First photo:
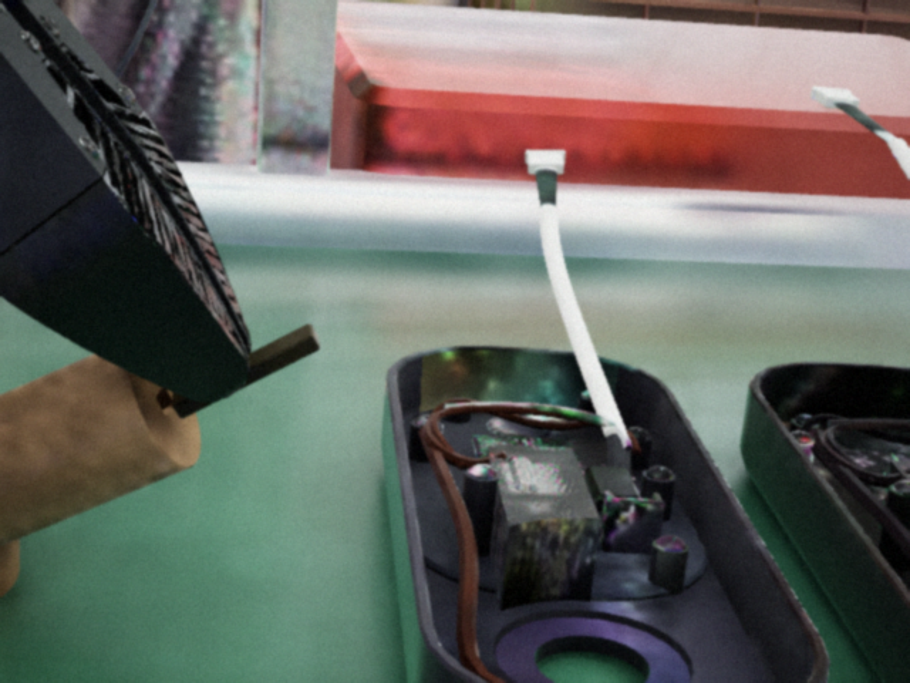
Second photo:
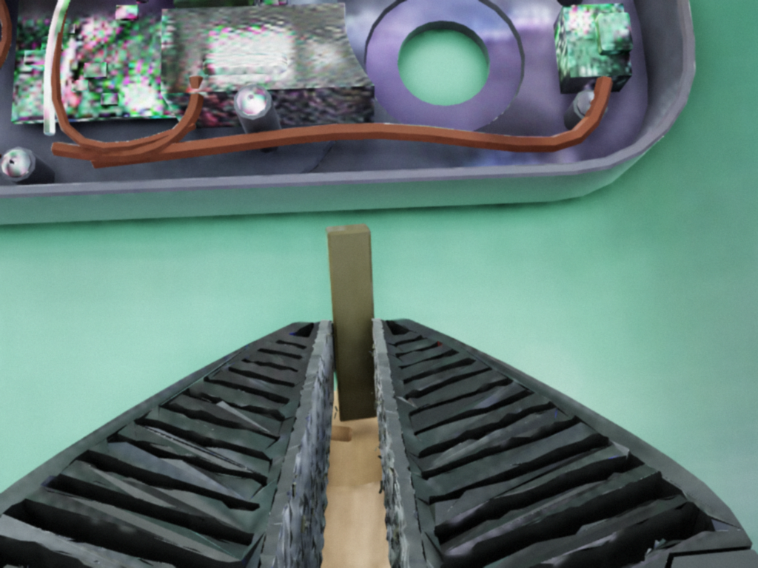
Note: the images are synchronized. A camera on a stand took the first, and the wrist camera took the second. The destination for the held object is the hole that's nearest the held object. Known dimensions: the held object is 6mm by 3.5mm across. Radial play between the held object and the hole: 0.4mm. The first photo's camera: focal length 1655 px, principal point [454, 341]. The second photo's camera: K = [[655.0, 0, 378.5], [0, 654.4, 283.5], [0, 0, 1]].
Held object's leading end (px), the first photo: [176, 406]
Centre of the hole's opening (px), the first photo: [165, 400]
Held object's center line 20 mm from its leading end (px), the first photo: [269, 359]
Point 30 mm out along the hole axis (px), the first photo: [302, 342]
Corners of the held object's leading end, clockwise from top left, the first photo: [171, 391], [180, 405], [180, 420], [171, 406]
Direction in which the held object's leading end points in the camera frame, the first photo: [-0.89, 0.45, 0.07]
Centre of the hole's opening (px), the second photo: [329, 432]
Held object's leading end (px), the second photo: [357, 415]
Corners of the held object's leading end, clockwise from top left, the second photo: [337, 411], [374, 406], [379, 418], [340, 423]
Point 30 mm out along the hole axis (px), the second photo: [348, 246]
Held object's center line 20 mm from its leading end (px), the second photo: [351, 294]
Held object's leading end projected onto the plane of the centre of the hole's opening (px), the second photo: [355, 432]
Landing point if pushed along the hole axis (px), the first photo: [162, 412]
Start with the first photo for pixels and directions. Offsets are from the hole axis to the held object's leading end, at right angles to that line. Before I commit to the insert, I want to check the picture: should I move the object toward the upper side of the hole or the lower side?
Move it toward the upper side in the picture.
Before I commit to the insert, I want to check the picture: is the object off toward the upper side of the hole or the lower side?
It's off toward the lower side in the picture.
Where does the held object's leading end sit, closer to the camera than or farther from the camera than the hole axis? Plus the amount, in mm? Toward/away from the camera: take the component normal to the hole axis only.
3.7 mm closer
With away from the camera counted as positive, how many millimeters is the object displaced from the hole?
-3.7 mm
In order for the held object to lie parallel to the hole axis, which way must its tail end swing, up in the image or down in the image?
Down
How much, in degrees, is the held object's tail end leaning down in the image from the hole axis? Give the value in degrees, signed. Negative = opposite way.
-4
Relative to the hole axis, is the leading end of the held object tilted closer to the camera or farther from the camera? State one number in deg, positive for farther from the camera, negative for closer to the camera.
-8
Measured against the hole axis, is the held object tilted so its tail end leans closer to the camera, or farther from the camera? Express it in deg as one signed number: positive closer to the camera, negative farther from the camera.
-8
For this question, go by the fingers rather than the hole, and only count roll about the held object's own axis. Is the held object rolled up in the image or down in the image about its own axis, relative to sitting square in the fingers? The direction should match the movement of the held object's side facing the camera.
Down
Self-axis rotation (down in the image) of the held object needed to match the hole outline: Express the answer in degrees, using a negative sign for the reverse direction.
-12
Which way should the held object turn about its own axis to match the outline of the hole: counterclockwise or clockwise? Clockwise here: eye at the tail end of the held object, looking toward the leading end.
Clockwise
